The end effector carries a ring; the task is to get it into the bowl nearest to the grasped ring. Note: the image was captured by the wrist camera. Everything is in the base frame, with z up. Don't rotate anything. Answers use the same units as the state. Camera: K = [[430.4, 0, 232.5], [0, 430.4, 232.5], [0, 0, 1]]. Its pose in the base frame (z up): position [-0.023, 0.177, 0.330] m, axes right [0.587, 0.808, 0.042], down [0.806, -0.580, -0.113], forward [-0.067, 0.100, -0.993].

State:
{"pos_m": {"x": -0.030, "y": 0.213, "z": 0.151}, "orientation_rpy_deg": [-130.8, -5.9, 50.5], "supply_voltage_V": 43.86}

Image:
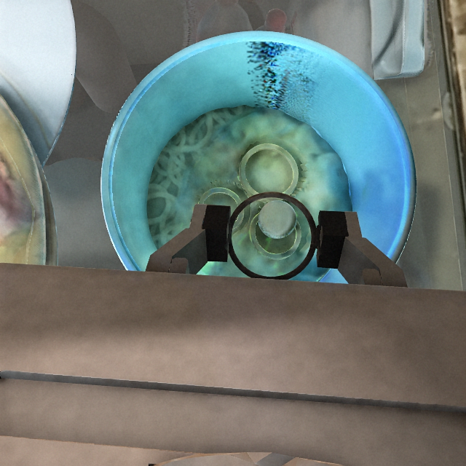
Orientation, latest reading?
[-130.8, -5.9, 50.5]

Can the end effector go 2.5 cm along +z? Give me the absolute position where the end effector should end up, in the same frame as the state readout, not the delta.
{"x": -0.030, "y": 0.213, "z": 0.176}
